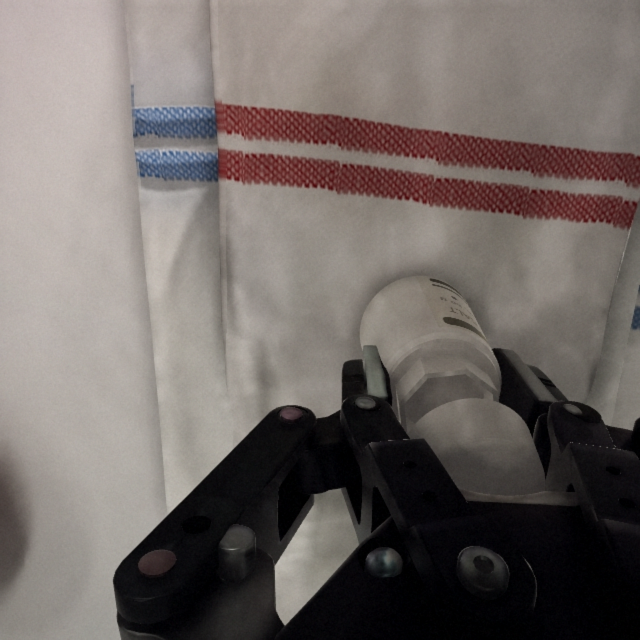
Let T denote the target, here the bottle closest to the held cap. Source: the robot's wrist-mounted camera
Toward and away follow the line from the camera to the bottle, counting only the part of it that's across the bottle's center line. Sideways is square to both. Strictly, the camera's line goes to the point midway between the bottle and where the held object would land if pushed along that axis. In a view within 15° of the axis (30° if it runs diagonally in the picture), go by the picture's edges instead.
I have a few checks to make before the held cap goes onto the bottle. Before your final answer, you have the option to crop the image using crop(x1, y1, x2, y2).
crop(280, 270, 550, 540)
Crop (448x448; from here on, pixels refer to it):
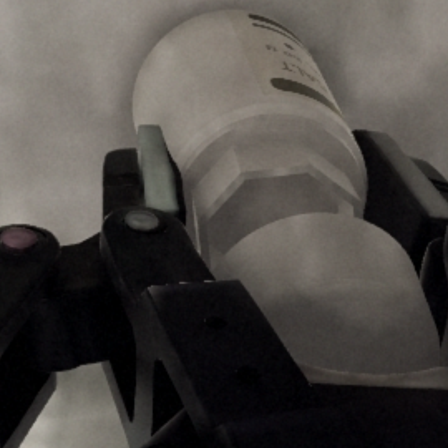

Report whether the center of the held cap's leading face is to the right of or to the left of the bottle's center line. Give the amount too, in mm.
right, 0.1 mm

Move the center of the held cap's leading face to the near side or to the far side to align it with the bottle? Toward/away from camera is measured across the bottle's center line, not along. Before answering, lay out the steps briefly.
Leading end at x=308, y=310, bottle at x=281, y=240
Gap along the axis ≈ 11.4 mm
Pushed straight on, it lands at x=292, y=268
Its miss has a component of 30.3 px to the far side
Scale that way ≈ 5.3 px/mm
Offset = 30.3 / 5.3 = 5.7 mm
Answer: near side
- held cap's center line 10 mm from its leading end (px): x=325, y=354
